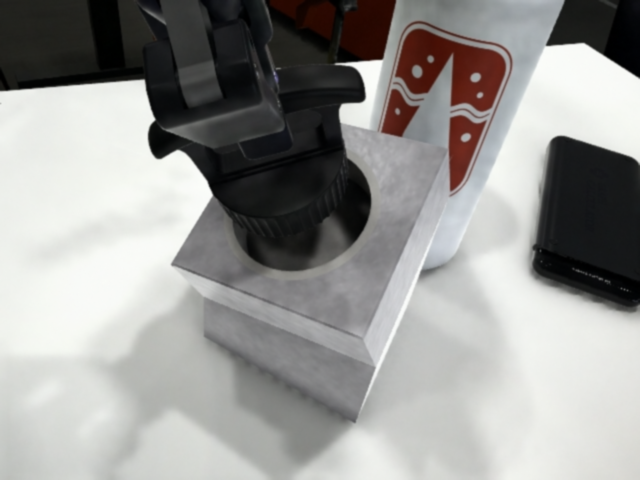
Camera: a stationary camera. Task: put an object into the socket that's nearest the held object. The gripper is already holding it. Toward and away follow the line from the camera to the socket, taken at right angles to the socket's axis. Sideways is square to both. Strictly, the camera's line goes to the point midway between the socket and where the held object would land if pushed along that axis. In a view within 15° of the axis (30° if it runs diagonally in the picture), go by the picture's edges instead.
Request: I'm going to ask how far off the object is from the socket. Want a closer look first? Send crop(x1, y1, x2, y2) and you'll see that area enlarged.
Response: crop(160, 0, 460, 300)
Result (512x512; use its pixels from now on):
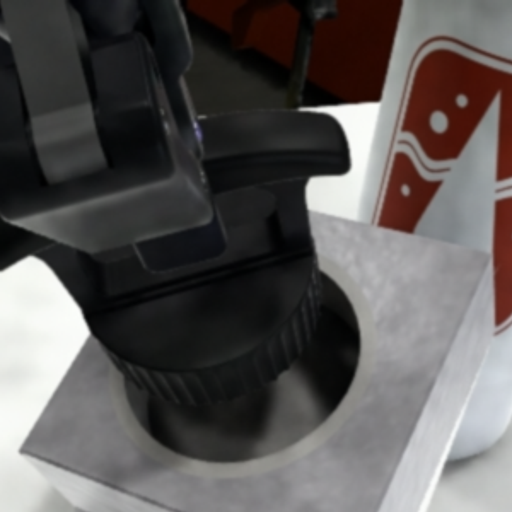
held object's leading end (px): [210, 304]
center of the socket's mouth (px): [239, 352]
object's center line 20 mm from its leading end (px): [194, 268]
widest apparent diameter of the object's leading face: 225 px
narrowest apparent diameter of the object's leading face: 187 px
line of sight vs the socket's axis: 35.0°
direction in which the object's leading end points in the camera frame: [0.16, 0.42, 0.89]
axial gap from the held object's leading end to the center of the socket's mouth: 4 mm
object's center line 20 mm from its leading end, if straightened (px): [191, 265]
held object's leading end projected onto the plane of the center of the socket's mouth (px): [213, 312]
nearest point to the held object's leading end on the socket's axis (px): [236, 345]

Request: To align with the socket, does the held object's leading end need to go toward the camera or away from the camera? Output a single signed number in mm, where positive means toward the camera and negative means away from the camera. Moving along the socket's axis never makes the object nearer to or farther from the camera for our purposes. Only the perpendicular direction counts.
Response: 17

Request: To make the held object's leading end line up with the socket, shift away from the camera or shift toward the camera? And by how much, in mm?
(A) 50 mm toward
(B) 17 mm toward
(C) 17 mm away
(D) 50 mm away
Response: B

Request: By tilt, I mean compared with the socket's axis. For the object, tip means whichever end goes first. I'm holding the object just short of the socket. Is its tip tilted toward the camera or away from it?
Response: Away from the camera.

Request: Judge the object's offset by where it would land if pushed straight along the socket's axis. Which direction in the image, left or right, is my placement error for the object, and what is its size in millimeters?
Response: Left, 2 mm
